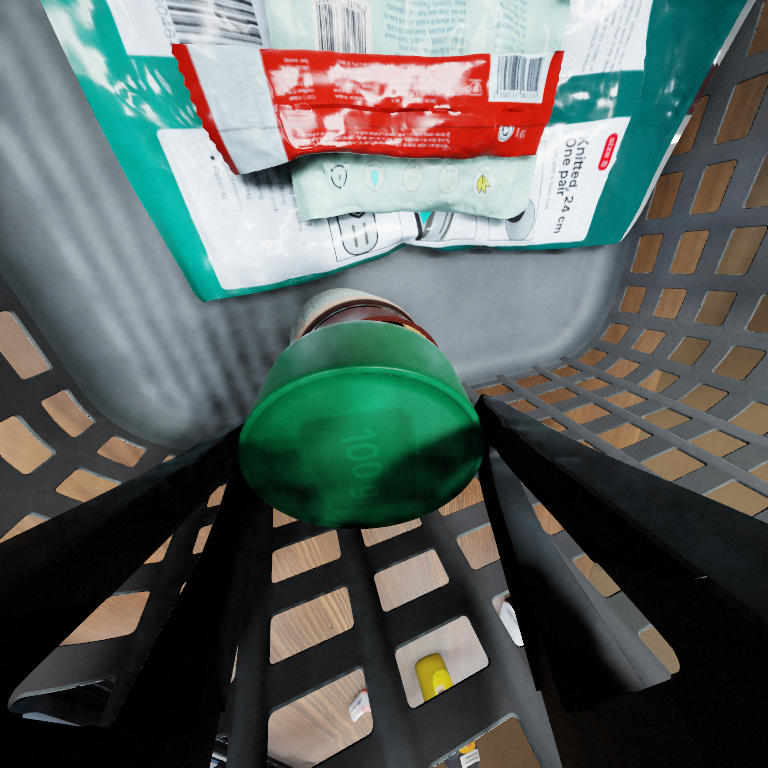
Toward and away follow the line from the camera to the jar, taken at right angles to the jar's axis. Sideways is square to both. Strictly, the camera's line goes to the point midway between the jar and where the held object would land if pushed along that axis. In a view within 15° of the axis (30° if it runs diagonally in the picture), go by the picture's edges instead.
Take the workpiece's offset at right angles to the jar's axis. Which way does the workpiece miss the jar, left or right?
left
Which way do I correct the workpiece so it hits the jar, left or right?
right
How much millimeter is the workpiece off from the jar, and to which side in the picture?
9 mm to the left
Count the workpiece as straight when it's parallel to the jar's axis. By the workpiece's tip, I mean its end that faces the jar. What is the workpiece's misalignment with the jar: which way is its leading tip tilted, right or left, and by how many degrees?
Right, 16.9 degrees
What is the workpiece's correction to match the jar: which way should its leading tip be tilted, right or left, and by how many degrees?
Left, 16.9 degrees
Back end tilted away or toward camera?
away
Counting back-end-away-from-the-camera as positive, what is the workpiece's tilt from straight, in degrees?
2.6 degrees
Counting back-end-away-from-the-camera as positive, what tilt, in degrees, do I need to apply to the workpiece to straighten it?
-2.6 degrees
